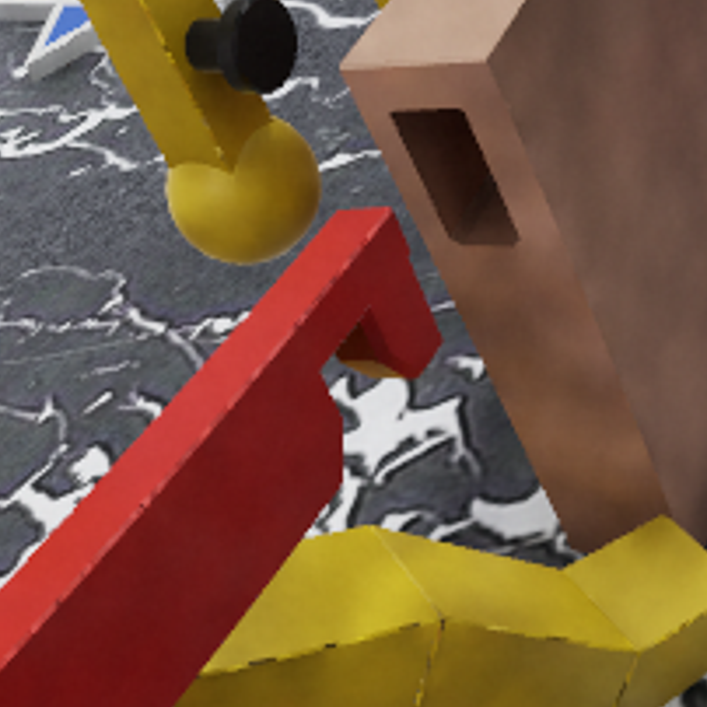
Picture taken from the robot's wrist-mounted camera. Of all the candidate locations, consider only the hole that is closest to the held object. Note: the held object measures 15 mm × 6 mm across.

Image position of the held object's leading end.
[395, 276]
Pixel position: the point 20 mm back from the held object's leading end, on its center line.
[278, 426]
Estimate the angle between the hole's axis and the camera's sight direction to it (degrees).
50
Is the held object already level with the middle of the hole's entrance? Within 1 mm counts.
no
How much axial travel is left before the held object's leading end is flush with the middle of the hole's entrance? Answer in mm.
16 mm
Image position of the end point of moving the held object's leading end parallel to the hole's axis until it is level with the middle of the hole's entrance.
[470, 159]
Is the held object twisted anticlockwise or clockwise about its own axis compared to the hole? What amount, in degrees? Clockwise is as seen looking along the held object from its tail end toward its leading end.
2 degrees anticlockwise
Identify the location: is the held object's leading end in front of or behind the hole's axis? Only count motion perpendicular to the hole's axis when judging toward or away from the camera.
in front
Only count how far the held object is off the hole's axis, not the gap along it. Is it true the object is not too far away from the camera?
Yes
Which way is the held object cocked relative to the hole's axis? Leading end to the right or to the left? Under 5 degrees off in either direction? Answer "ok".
ok
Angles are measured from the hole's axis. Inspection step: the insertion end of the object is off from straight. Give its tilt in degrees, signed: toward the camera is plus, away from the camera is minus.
-7°
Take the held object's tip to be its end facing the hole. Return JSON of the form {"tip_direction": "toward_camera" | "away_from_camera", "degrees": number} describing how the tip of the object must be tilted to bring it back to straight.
{"tip_direction": "toward_camera", "degrees": 7}
